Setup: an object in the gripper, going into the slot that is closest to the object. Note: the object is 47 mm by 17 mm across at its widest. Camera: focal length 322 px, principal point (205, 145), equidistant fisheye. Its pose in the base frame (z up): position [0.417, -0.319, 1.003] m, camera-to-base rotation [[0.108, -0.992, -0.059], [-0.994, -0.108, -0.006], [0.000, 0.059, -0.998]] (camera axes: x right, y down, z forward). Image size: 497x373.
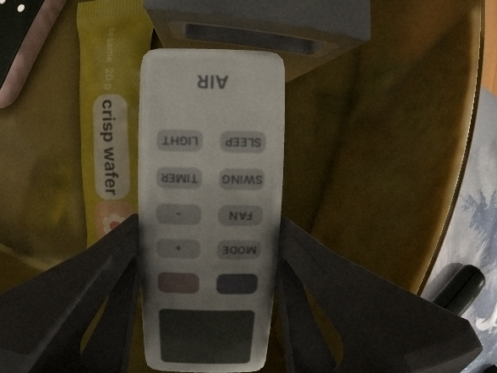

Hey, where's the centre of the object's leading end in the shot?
(213, 53)
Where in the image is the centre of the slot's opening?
(252, 39)
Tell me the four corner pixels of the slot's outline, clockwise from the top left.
(180, 23), (328, 43), (310, 55), (184, 39)
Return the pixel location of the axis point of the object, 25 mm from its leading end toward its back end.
(211, 126)
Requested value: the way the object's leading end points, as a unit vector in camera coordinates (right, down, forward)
[0.02, -1.00, -0.04]
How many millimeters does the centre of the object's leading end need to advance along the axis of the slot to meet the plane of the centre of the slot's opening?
7.6 mm
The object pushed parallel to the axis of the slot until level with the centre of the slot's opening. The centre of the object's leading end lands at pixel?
(215, 32)
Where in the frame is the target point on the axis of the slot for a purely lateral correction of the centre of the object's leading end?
(250, 59)
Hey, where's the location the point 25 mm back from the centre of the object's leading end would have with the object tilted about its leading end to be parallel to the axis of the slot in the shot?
(205, 125)
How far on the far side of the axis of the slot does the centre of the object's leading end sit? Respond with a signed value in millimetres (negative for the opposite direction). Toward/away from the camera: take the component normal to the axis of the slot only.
-4.1
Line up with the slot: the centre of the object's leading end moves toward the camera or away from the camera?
away
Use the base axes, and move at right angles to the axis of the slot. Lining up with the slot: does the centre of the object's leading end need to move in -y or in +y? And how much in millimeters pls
13.4 mm -y
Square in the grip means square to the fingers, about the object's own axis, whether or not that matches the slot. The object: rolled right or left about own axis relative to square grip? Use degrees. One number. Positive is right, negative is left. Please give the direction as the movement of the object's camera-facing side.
-1
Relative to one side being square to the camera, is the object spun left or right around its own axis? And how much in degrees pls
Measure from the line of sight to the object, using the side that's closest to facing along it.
1° right
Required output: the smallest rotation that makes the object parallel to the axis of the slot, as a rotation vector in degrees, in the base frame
[0, -1, -5]
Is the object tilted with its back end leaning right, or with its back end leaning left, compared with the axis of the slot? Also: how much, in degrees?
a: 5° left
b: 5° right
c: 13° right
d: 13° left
b
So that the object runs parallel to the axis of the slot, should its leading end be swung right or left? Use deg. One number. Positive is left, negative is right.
-5
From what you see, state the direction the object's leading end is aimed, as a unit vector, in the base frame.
[1.00, 0.09, -0.02]
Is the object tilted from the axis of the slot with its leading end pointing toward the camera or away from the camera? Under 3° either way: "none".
none
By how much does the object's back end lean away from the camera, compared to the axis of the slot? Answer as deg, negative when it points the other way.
-1
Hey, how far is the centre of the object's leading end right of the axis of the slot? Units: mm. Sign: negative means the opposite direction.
-13.2
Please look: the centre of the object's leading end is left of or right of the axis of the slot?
left
